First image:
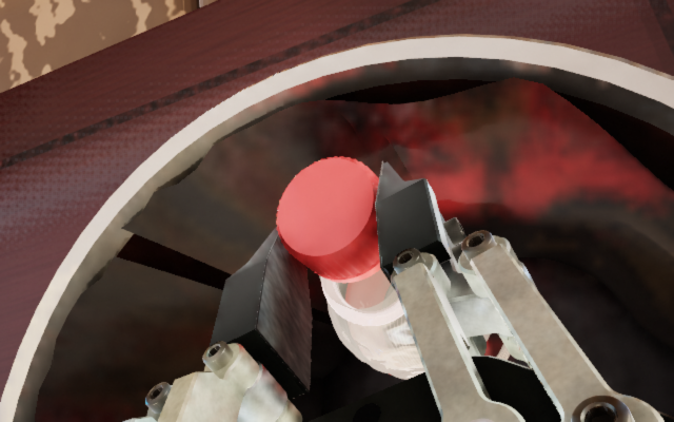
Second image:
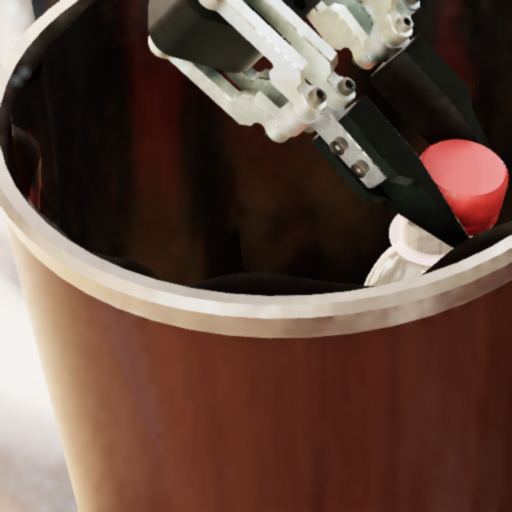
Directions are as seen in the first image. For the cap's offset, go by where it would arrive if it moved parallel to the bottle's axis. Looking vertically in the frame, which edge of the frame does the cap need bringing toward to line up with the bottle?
The bottom edge
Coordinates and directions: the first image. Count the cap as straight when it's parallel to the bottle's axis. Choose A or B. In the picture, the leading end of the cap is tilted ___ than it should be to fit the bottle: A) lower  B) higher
A
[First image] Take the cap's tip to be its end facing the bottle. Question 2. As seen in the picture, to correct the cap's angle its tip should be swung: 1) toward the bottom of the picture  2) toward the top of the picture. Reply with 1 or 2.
2
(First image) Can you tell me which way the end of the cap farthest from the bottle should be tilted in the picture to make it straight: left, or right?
Right
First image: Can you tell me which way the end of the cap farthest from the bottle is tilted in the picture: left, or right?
Left
